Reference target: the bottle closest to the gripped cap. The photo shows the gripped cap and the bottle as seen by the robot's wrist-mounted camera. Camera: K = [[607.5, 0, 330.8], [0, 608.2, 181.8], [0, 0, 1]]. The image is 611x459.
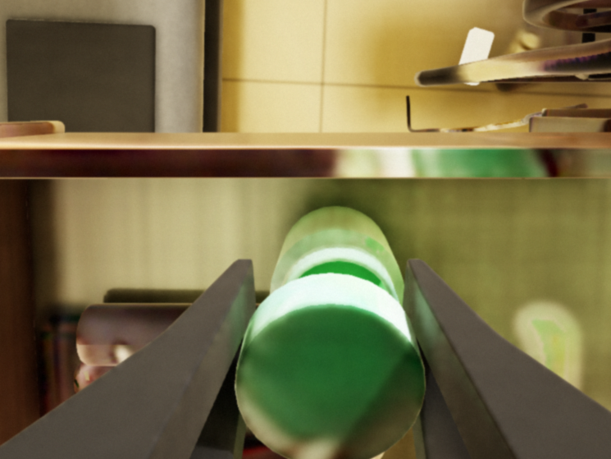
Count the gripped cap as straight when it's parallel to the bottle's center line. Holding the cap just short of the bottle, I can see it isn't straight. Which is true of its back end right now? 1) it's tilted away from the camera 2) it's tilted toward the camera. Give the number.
1
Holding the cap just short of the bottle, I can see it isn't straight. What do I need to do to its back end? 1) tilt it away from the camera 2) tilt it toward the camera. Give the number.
2
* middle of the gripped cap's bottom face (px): (329, 350)
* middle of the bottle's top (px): (338, 315)
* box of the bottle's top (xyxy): [276, 254, 400, 375]
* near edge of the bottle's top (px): (336, 254)
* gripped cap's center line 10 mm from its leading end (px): (330, 386)
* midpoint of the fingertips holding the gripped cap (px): (329, 283)
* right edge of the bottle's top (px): (401, 314)
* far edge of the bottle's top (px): (339, 375)
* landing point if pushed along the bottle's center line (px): (329, 315)
